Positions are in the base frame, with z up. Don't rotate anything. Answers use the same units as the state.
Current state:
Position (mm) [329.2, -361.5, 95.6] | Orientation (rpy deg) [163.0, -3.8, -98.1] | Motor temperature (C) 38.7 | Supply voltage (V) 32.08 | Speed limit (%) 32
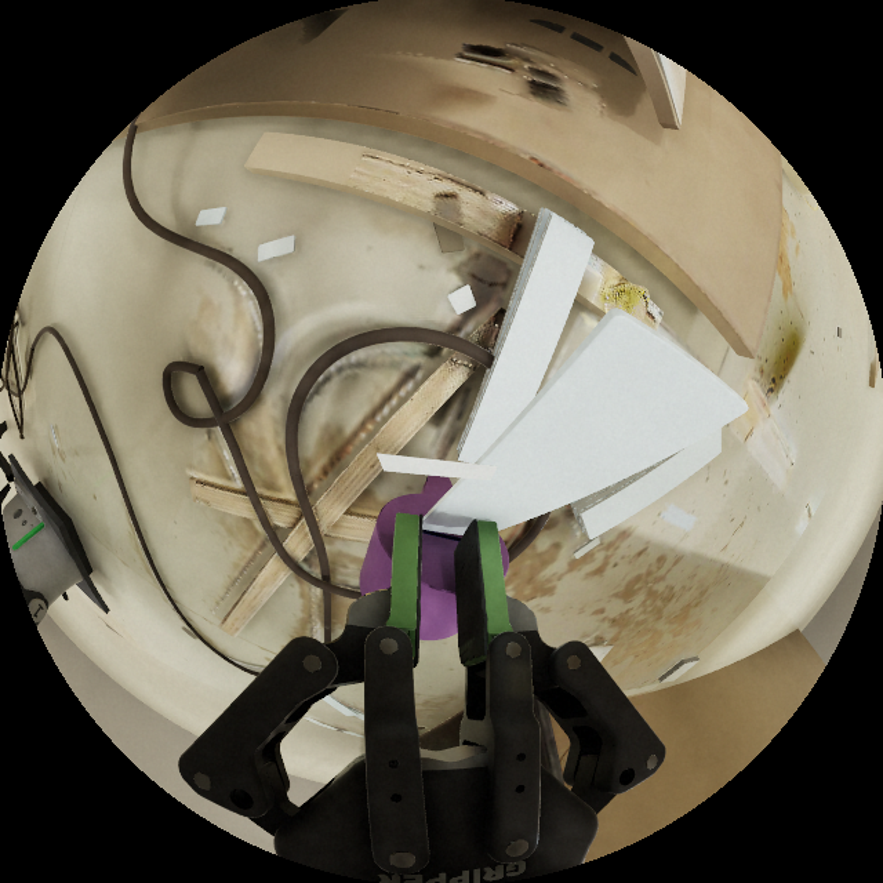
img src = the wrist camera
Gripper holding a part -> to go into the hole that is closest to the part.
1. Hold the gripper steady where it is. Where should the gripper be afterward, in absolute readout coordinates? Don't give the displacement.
[329.2, -361.5, 95.6]
